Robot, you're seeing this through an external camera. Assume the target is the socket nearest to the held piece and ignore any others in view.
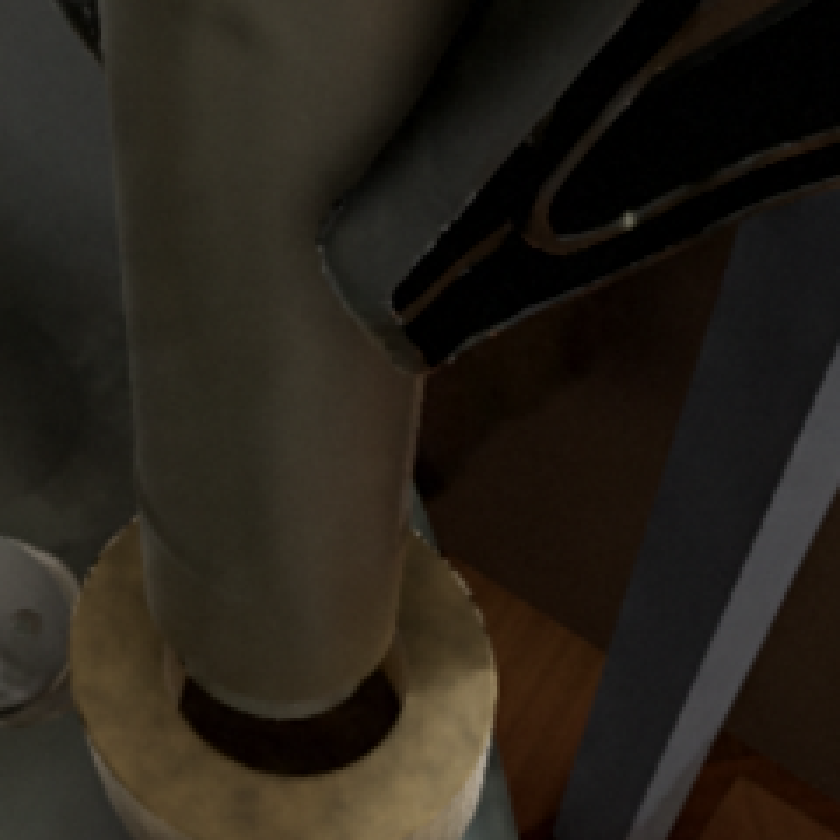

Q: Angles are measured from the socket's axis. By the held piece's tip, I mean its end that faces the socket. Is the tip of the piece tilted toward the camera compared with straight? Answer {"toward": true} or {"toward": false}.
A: {"toward": true}
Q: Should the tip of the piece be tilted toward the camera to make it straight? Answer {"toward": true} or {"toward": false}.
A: {"toward": false}
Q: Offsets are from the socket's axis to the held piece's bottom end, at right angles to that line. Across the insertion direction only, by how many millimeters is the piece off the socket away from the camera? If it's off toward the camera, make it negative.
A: +2 mm
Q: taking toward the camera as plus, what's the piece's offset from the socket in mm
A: -2 mm
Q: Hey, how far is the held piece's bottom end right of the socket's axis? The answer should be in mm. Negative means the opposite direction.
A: -1
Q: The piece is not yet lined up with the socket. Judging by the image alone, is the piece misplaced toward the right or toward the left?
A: Toward the left
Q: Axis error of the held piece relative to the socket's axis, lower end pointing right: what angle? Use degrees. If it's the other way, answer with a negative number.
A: -4
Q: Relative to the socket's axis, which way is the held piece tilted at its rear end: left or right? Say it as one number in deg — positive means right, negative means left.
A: 4
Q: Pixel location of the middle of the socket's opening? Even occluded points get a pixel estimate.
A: (288, 665)
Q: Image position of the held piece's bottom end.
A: (272, 636)
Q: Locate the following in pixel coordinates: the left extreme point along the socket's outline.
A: (163, 664)
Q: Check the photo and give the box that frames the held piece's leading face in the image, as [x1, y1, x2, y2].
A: [170, 554, 370, 721]
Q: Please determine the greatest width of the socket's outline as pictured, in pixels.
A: 249
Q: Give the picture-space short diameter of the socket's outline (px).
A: 217
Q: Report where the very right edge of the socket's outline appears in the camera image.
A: (408, 665)
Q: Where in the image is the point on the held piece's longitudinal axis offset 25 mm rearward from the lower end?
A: (276, 463)
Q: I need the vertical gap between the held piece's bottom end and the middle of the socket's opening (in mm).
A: 2
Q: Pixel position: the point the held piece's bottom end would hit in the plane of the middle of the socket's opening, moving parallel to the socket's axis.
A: (273, 647)
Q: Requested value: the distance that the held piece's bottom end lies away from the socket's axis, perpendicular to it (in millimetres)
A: 2
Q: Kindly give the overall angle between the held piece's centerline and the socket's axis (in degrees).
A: 9
